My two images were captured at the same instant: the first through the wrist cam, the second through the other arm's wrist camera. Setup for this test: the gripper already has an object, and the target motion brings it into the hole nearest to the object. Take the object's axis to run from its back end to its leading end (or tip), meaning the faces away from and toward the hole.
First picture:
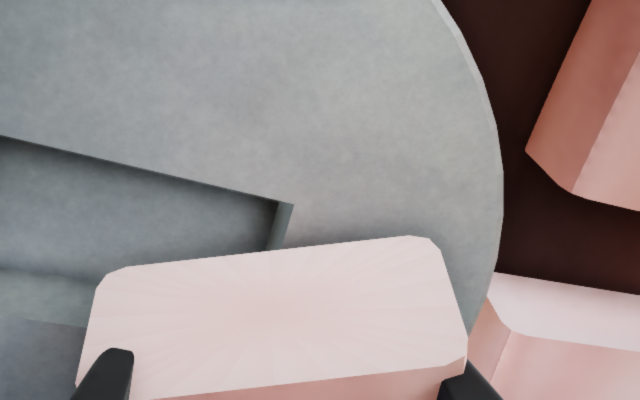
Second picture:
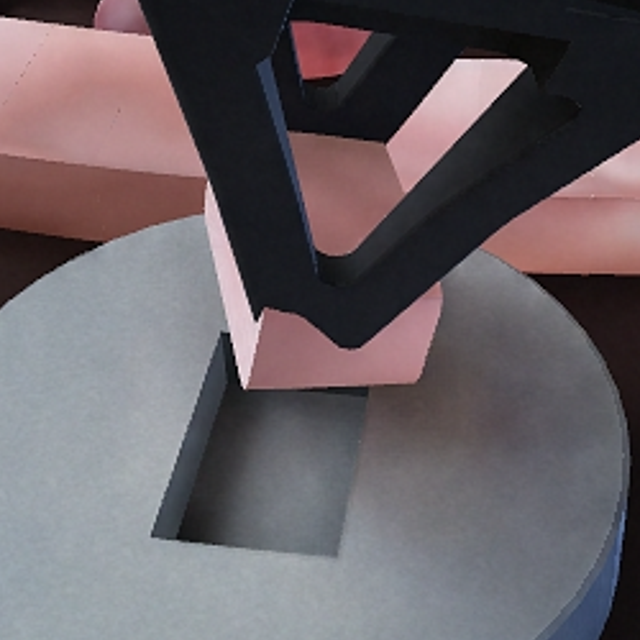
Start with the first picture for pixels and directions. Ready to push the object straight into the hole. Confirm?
Not yet. Swing the object's back end 13 degrees toward the camera, pivoting on its leading end. Roll it 23 degrees clockwise, as seen from its back end. Shift the object 21 mm left and 4 mm toward the camera. Then slide it straight in.
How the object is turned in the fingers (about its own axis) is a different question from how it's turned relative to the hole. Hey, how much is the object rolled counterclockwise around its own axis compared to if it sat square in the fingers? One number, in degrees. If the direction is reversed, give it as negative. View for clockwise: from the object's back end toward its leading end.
9
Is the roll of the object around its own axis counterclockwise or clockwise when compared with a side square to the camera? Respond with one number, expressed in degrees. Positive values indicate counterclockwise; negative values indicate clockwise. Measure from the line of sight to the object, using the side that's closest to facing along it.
5
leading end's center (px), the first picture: [281, 320]
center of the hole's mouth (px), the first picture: [121, 253]
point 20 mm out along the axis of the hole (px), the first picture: [94, 348]
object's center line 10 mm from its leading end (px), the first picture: [284, 385]
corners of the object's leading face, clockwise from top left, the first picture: [104, 269], [429, 227], [429, 362], [155, 398]
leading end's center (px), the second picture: [302, 297]
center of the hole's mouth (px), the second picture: [272, 437]
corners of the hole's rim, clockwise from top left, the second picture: [215, 330], [382, 346], [336, 558], [149, 538]
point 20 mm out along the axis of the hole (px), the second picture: [262, 338]
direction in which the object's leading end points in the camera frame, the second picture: [-0.24, 0.70, 0.68]
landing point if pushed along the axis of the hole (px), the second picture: [305, 334]
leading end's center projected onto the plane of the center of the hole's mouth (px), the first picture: [278, 287]
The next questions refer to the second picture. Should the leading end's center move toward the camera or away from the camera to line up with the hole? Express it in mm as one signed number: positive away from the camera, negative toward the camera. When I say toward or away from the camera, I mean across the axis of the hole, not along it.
-20
